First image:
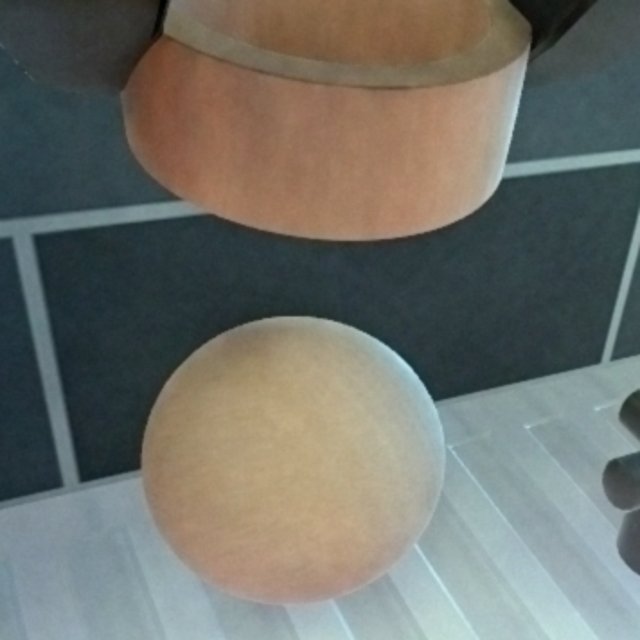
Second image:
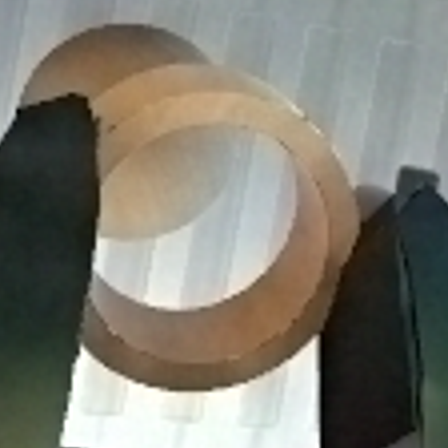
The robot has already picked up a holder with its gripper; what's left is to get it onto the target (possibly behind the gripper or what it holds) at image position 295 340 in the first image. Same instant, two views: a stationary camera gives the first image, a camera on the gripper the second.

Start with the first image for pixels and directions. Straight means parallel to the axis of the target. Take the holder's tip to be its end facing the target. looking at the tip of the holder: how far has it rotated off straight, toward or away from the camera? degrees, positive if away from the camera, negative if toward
+7°
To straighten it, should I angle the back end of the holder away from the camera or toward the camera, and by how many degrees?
Away from the camera, 7 degrees
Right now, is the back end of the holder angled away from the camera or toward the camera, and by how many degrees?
Toward the camera, 7 degrees
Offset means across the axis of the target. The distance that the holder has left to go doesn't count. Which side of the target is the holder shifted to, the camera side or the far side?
The camera side, 1.2 mm.
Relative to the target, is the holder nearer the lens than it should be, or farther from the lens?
Nearer
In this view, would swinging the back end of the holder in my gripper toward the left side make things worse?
No
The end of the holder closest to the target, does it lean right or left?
It leans left.
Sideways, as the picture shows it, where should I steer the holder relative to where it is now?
Further left
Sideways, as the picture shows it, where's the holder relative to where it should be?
Too far right
